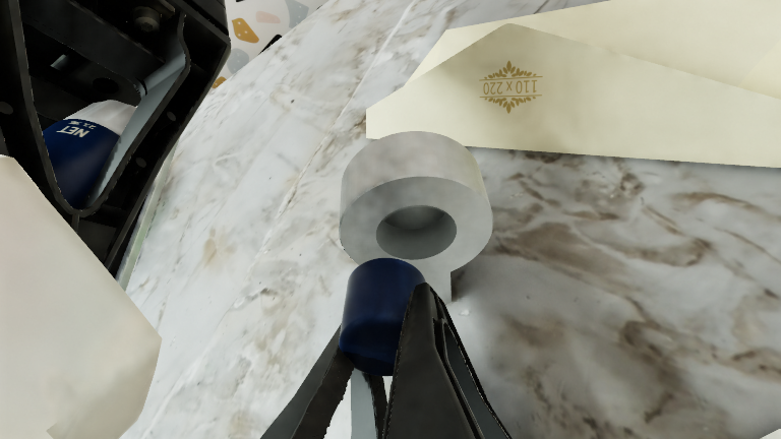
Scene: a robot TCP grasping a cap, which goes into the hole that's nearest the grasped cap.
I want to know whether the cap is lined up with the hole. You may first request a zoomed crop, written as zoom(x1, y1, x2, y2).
zoom(260, 189, 510, 439)
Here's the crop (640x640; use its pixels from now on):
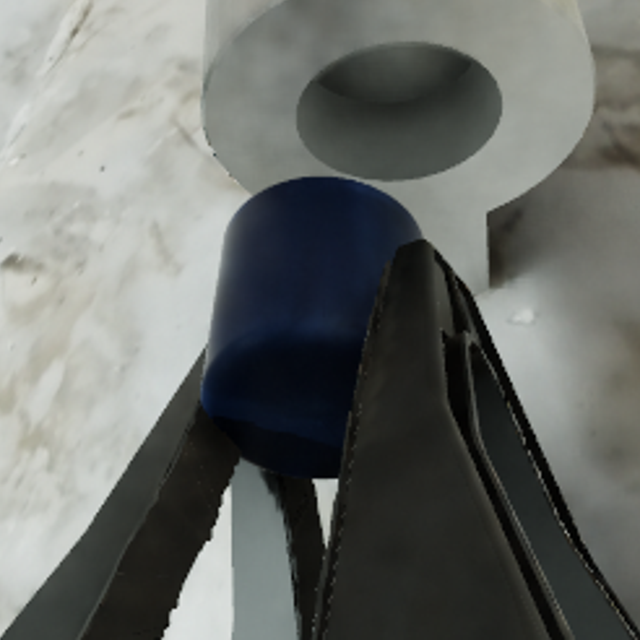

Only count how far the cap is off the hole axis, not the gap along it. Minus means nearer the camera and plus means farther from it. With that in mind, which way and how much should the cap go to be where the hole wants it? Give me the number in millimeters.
-7.7 mm

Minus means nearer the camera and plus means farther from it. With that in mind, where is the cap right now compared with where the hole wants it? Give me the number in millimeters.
+7.7 mm

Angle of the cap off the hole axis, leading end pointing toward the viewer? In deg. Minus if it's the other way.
-11

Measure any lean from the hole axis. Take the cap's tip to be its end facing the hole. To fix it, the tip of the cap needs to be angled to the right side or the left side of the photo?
It needs to be angled to the left side.

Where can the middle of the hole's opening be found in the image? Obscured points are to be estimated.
(399, 116)

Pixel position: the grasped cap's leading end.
(324, 252)

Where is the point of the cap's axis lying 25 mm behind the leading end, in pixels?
(316, 411)

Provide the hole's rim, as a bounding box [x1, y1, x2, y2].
[295, 41, 502, 181]

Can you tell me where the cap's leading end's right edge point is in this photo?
(425, 249)

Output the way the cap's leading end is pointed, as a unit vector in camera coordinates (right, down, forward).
[0.03, -0.57, 0.82]

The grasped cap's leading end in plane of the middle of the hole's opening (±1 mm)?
No

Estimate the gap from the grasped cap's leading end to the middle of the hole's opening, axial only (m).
0.0156 m

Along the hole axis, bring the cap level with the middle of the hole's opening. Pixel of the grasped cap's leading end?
(319, 159)
